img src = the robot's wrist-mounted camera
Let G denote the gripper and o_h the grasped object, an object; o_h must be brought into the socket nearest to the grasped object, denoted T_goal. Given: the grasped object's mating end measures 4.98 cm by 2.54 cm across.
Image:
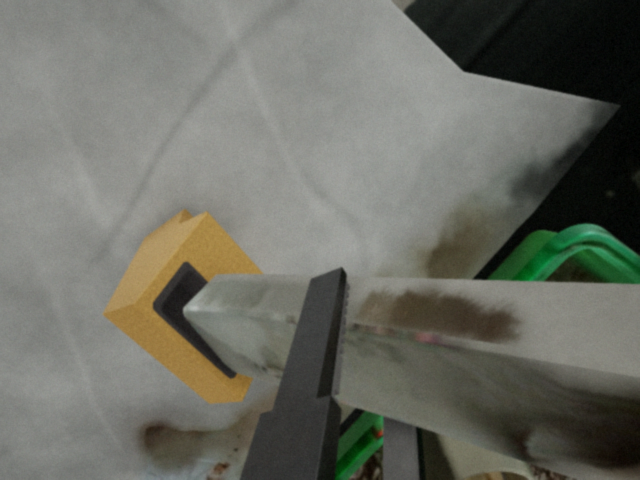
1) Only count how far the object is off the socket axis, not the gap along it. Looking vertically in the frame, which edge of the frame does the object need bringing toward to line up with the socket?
The top edge

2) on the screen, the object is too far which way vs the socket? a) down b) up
a

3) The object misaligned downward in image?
Yes

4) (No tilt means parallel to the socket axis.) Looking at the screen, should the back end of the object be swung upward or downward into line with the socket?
upward

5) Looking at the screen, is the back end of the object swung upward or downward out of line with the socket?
downward

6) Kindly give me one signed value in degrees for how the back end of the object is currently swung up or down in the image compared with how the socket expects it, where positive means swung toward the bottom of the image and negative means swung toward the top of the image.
+12°

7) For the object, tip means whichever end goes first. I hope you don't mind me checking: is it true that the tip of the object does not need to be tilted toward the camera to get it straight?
No

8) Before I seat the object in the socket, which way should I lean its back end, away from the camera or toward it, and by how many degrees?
Away from the camera, by 9 degrees.

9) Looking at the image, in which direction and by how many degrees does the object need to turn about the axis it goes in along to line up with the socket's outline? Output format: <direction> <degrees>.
counterclockwise 5

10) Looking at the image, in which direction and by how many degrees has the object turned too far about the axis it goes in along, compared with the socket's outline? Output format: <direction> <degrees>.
clockwise 5
